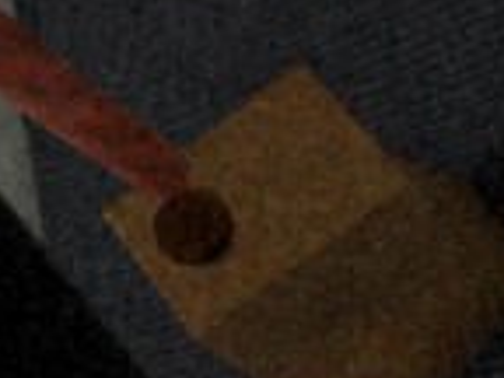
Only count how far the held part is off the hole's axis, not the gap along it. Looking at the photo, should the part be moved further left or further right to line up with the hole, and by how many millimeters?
Further left, 5.5 mm
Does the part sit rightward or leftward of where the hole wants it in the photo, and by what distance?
Rightward, 5.5 mm
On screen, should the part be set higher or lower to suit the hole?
higher
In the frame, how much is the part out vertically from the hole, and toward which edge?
2.1 mm, toward the bottom edge
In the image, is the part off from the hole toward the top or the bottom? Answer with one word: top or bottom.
bottom
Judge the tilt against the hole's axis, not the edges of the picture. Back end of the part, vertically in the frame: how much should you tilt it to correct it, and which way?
6.0°, up
